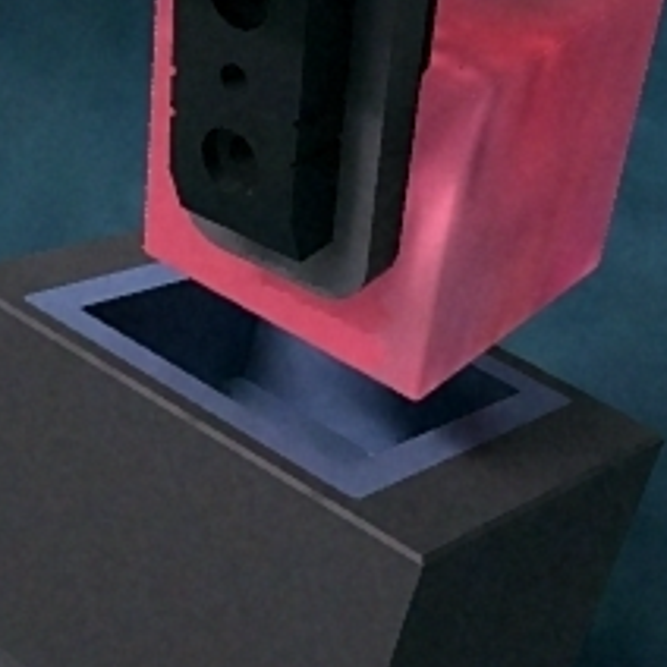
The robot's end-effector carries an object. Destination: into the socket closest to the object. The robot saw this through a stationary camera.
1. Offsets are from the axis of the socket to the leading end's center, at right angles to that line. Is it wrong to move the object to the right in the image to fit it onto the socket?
Yes
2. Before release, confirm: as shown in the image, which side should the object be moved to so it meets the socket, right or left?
Left
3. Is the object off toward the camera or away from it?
toward
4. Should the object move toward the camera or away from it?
away
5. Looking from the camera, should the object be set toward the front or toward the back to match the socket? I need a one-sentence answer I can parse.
It should be set toward the back.
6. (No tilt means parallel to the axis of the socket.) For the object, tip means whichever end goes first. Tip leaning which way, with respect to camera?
Away from the camera.
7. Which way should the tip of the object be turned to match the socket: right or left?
Left
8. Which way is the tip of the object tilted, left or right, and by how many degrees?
Right, 7.2 degrees
